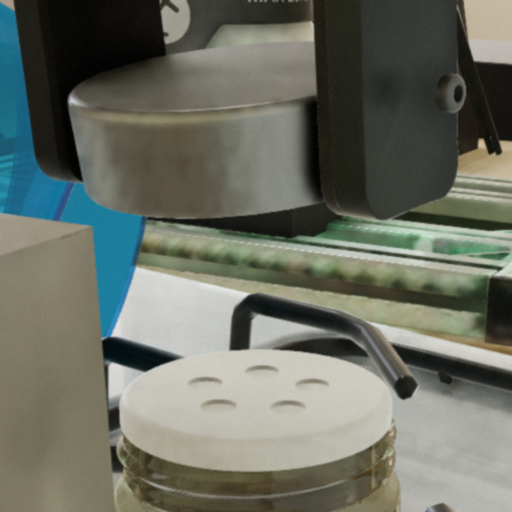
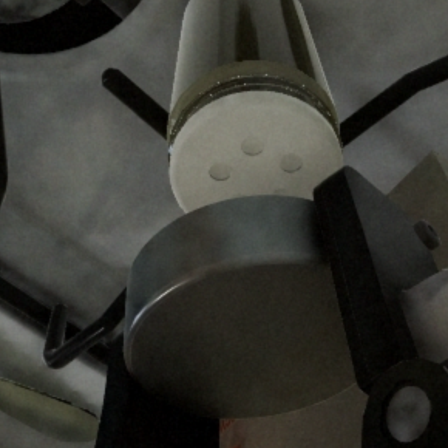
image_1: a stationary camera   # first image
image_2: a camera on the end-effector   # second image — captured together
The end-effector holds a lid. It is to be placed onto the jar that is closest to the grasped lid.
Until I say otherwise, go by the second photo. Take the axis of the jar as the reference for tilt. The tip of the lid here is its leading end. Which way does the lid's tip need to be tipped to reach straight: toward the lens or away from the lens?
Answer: Away from the lens, by 8°.
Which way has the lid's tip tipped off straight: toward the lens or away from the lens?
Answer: Toward the lens, by 8°.
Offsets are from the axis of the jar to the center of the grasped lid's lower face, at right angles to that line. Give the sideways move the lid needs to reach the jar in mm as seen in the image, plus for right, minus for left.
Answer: +2 mm
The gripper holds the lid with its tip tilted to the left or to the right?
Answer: The tip is tilted to the left.
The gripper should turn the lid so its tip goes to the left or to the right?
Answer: So the tip goes to the right.
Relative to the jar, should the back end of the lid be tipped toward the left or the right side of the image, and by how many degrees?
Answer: Toward the left side, 4 degrees
